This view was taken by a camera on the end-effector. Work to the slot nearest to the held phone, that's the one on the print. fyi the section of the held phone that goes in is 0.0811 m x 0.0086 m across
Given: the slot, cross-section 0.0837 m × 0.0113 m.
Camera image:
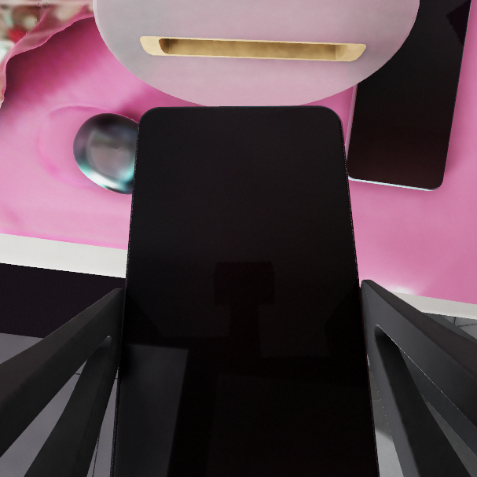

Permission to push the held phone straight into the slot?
No. Tilt the held phone's back end 5 deg further from the camera, pivoting on its leading end. Roll it 3 deg clockwise, as seen from its back end. Move the held phone 6.0 mm to the right and 7.4 mm further from the camera. Then guide it straight in.
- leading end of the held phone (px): (241, 109)
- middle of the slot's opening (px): (254, 49)
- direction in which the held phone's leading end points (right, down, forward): [-0.02, -0.97, 0.26]
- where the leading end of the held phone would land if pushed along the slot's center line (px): (240, 39)
